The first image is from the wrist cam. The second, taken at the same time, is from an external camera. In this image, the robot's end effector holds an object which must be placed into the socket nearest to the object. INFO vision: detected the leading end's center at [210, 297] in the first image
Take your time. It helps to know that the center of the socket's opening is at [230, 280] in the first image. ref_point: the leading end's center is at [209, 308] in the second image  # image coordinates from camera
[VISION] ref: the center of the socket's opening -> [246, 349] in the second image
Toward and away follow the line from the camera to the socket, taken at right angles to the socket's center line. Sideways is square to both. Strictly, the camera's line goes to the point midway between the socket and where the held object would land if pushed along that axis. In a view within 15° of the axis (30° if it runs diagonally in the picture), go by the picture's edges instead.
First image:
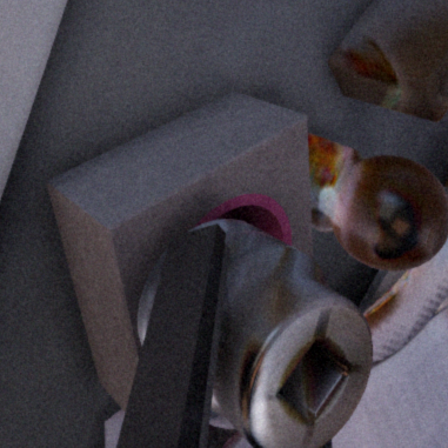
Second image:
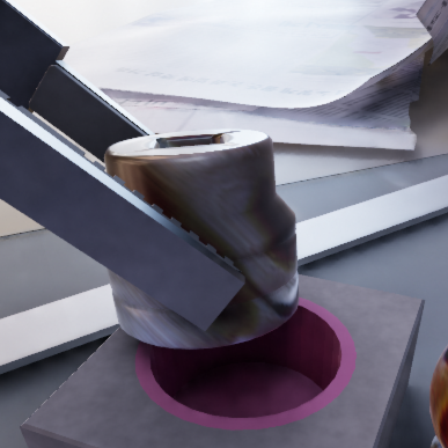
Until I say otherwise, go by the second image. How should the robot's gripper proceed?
Tilt the object's rear end 2° to the right and 11° toward the viewer, pivoting on its leading end. Shift the object 7.9 mm to the right and 9.8 mm toward the viewer. Then slide it straight in.
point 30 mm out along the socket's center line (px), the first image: [317, 340]
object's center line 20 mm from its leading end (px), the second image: [199, 226]
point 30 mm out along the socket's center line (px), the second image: [241, 232]
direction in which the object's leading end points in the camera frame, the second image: [0.06, 0.87, 0.49]
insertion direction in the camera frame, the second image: [0.00, 0.77, 0.64]
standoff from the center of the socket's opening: 5.5 mm
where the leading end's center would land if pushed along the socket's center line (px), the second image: [211, 326]
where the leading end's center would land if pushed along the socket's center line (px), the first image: [196, 287]
